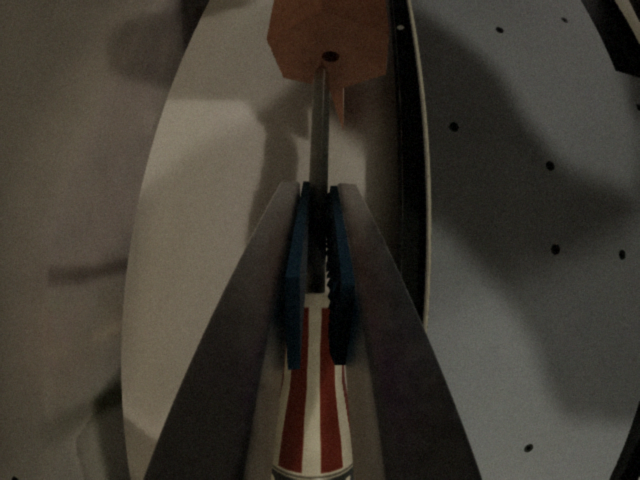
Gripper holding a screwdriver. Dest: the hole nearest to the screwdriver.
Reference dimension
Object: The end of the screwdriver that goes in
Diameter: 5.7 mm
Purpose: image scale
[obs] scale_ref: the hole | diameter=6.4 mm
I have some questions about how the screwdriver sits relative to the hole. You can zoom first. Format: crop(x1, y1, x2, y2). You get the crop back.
crop(270, 40, 380, 150)
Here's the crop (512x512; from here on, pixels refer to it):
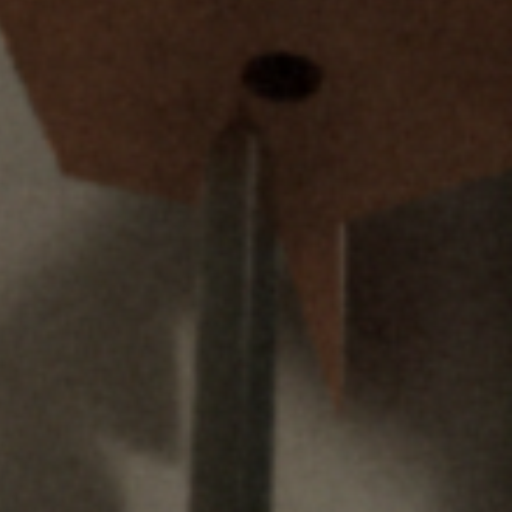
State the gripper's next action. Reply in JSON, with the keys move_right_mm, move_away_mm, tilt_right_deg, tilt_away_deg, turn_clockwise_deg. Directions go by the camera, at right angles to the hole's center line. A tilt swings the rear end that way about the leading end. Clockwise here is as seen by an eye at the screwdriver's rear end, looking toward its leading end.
{"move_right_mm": 2.8, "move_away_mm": 2.0, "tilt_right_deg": 0, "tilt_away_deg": 0, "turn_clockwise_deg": 0}
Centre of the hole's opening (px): (281, 77)
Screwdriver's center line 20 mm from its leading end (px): (235, 305)
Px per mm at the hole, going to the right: 12.8
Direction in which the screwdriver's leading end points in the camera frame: [0.03, -0.99, 0.10]
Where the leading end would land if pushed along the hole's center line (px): (245, 60)
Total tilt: 1°
